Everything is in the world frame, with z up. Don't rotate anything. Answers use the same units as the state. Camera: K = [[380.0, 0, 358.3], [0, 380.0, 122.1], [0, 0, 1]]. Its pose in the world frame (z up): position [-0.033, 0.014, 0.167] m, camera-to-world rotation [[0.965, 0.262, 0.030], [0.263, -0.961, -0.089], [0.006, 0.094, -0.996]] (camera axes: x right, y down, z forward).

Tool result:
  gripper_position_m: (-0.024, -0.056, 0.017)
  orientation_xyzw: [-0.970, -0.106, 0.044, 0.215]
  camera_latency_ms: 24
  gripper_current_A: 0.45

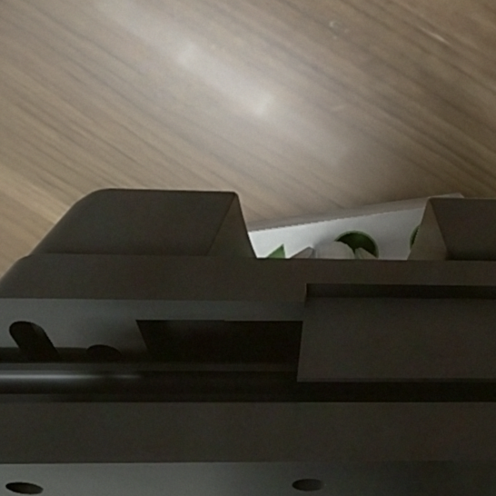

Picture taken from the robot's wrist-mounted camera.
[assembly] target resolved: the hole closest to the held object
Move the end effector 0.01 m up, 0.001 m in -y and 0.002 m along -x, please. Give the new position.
(-0.026, -0.057, 0.027)
